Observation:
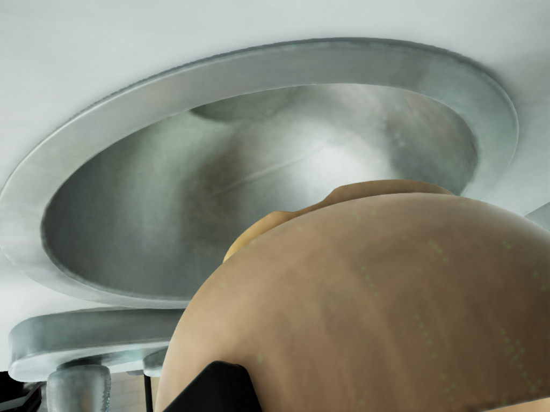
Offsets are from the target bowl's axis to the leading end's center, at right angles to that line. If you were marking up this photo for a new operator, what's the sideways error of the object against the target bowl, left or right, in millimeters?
Right, 21 mm
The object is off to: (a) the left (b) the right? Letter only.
b
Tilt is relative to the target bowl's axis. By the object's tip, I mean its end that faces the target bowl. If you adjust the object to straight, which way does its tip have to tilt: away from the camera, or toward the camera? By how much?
Toward the camera, 6.8 degrees
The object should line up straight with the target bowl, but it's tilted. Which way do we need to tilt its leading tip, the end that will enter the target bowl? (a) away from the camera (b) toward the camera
b
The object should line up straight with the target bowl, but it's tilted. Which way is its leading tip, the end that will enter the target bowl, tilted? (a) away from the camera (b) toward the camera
a
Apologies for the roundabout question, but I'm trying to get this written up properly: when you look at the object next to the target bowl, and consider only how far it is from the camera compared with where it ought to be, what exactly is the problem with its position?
It's too close to the camera
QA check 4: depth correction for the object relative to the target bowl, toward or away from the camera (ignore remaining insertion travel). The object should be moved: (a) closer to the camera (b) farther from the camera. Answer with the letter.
b
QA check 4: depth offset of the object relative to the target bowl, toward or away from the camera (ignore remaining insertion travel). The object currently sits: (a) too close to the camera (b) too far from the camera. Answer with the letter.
a
